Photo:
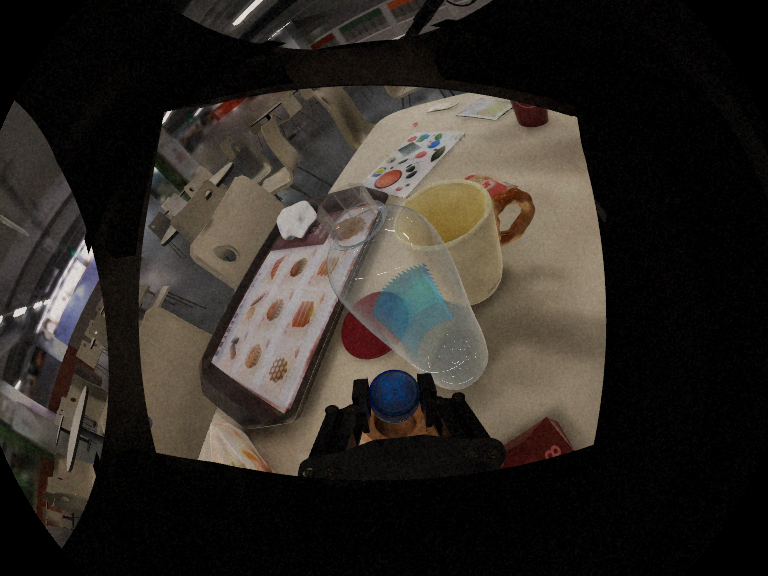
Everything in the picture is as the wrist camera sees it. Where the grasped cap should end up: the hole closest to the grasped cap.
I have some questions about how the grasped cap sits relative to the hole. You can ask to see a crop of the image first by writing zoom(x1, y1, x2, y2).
zoom(320, 350, 440, 470)
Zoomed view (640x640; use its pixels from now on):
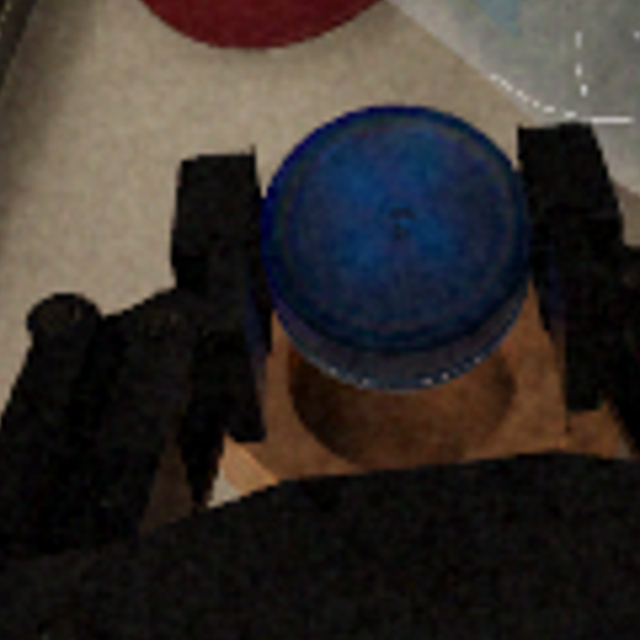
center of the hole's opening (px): (402, 367)
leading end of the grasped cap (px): (397, 271)
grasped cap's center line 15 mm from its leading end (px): (395, 226)
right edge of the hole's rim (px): (517, 362)
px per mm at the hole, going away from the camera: 6.3
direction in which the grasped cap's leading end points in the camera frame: [0.05, 0.68, 0.74]
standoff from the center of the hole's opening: 0.035 m
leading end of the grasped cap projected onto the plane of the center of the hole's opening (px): (401, 381)
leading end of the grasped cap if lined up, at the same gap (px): (398, 255)

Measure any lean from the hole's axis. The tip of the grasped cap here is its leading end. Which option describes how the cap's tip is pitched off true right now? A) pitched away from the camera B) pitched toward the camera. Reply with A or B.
A

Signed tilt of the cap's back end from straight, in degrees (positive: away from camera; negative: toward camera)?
-7°

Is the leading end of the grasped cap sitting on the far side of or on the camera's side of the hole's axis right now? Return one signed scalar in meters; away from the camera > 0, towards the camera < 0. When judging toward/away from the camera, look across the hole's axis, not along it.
-0.002

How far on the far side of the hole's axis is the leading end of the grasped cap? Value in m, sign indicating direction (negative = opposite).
-0.002
